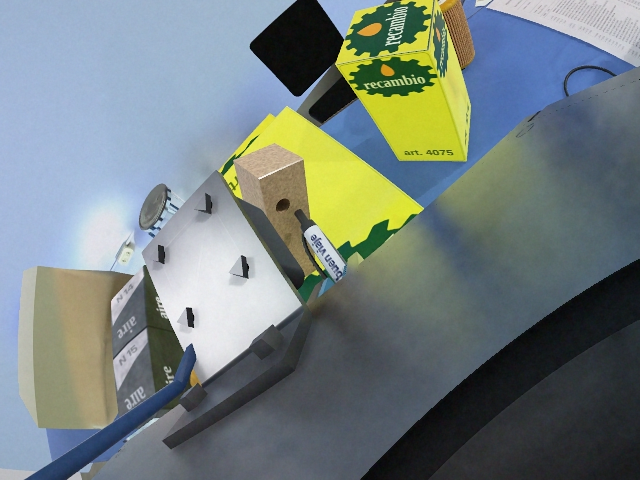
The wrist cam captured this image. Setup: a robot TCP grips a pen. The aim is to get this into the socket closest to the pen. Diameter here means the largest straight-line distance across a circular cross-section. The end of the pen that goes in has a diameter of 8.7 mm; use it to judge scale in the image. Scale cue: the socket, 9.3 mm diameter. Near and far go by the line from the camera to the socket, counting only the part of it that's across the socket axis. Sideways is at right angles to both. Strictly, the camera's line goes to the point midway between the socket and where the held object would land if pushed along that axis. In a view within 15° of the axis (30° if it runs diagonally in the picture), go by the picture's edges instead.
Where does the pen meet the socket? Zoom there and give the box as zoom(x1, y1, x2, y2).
zoom(260, 160, 360, 260)
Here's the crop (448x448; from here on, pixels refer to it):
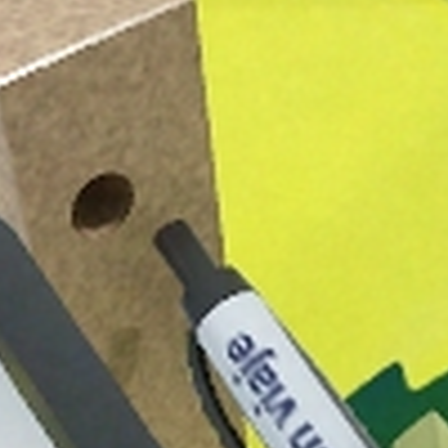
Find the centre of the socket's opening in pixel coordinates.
x=102, y=206
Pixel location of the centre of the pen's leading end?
x=170, y=234
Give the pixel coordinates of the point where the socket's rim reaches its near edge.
x=80, y=189
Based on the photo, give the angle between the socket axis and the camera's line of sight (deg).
44°
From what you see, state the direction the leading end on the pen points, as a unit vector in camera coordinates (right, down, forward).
[-0.52, -0.73, 0.46]
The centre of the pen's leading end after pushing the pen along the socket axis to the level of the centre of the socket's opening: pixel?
x=145, y=215
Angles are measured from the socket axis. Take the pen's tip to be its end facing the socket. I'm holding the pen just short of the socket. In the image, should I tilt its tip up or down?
Down
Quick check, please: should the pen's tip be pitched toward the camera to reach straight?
No
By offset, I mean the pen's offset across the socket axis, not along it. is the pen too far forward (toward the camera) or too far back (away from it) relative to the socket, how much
too far back, 7 mm
